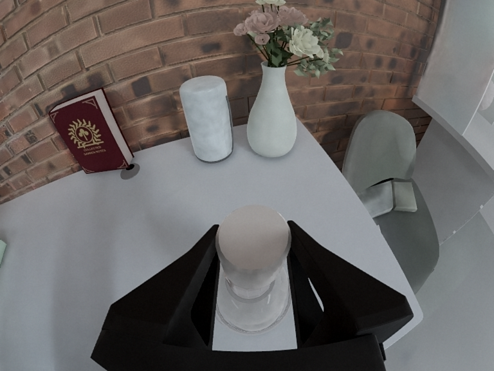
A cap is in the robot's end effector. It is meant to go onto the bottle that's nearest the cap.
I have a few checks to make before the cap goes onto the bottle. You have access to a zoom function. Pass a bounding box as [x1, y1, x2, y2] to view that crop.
[190, 220, 290, 320]
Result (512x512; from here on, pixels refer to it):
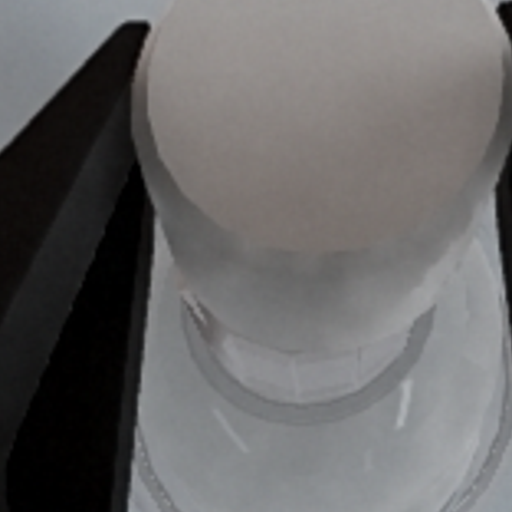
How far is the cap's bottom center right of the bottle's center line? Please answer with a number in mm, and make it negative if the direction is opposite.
+2.9
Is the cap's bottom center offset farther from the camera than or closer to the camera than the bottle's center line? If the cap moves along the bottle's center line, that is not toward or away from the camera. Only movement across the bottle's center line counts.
farther
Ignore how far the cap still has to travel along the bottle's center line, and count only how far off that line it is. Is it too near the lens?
No
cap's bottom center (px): (323, 191)
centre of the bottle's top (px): (301, 238)
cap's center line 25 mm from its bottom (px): (324, 97)
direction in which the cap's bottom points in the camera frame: [0.02, 0.64, 0.77]
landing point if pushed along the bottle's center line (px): (324, 223)
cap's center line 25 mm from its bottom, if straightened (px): (318, 97)
